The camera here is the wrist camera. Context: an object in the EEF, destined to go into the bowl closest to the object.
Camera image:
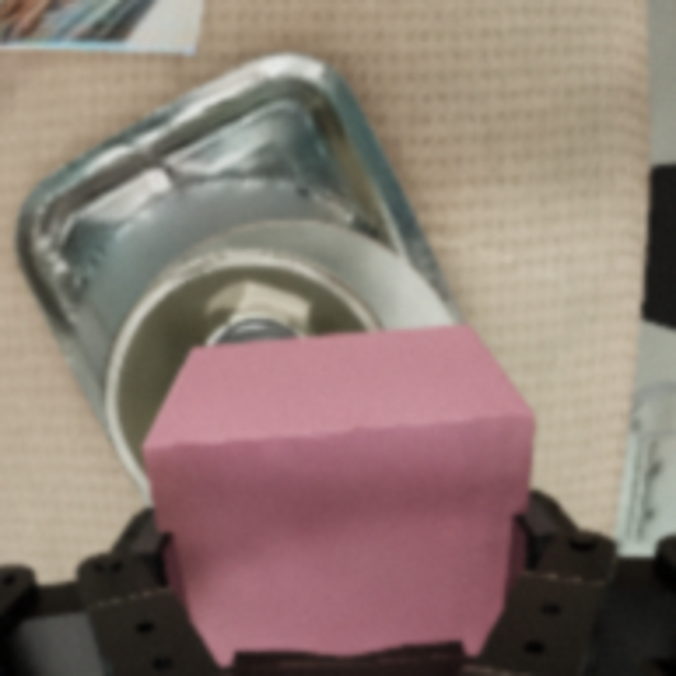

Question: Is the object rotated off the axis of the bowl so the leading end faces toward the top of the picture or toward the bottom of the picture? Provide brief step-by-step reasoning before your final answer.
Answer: Leading end at (337, 458)
50 mm back along its center line: (344, 572)
If it were straight, that would be at (346, 543)
The difference has a component of 30.1 px toward the bottom of the picture
At about 4.3 px/mm, that's 30.1 / 4.3 = 7.0 mm
Its rear end leans asin(7.0 / 50) = 8° that way, so its leading end points toward the top of the picture
=> Up
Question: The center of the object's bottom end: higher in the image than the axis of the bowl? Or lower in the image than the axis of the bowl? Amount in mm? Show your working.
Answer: Leading end at (337, 458), bowl at (249, 403)
Gap along the axis ≈ 118.5 mm
Pushed straight in, it lands at (327, 365)
Its miss has a component of 37.2 px toward the top of the picture
Scale that way ≈ 2.21 px/mm
Offset = 37.2 / 2.21 = 16.8 mm
=> Higher, 16.8 mm
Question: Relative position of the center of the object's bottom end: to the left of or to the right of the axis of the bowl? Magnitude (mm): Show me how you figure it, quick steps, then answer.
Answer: Leading end at (337, 458), bowl at (249, 403)
Gap along the axis ≈ 118.5 mm
Pushed straight in, it lands at (327, 365)
Its miss has a component of 78.2 px to the right
Scale that way ≈ 2.27 px/mm
Offset = 78.2 / 2.27 = 34.4 mm
=> Right, 34.4 mm
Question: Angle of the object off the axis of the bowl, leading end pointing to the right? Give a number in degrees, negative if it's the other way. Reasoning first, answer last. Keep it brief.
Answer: Leading end at (337, 458)
50 mm back along its center line: (344, 572)
If it were straight, that would be at (346, 543)
The difference has a component of 1.0 px to the left
At about 4.93 px/mm, that's 1.0 / 4.93 = 0.2 mm
Its rear end leans asin(0.2 / 50) = 0° that way
=> 0
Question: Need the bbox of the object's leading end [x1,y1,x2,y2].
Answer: [187, 322, 471, 570]
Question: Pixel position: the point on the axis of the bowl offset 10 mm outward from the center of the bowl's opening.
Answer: (247, 409)
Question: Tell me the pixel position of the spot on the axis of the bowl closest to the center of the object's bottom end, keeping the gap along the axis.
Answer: (212, 514)
